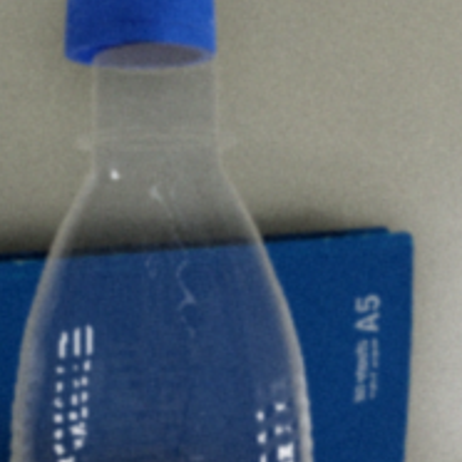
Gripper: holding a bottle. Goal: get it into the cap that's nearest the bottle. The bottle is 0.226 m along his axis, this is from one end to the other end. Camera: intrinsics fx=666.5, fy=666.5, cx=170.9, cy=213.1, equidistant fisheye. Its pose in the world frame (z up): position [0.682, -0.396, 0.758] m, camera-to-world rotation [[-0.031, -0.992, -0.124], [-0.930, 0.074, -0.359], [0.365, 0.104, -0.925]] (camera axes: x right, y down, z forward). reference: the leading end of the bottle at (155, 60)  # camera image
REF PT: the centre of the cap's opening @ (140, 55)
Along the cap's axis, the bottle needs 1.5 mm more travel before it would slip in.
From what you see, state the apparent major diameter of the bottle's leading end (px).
124 px
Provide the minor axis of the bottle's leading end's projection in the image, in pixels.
32 px
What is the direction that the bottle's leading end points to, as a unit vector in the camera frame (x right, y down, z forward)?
[-0.02, -1.00, 0.03]
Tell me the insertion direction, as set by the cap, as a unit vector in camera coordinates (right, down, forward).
[0.00, -1.00, -0.05]
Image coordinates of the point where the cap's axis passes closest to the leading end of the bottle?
(140, 62)
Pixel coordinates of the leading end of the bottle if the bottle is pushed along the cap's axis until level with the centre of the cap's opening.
(155, 52)
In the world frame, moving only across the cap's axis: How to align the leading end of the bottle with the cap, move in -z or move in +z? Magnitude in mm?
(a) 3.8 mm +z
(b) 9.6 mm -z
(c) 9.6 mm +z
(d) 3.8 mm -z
d
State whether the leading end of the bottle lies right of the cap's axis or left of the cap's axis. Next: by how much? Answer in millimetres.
Right, 3.0 mm
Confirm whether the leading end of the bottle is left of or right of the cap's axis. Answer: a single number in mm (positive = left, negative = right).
-3.0
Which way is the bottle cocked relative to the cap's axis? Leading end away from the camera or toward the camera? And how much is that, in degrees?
Away, 4°
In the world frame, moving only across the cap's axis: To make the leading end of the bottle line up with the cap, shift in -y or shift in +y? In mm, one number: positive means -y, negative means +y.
-1.9
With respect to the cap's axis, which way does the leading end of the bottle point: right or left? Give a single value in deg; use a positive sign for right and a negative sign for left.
-1
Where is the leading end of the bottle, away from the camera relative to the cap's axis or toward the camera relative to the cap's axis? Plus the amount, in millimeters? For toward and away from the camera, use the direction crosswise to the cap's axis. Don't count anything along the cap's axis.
Can't tell exactly from this view: probably between 8.0 mm toward and 4.0 mm away. A closer look or another angle would help.
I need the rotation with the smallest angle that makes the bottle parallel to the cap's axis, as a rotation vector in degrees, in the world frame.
[0, -4, 1]
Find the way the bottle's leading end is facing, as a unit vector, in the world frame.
[0.99, -0.07, -0.14]
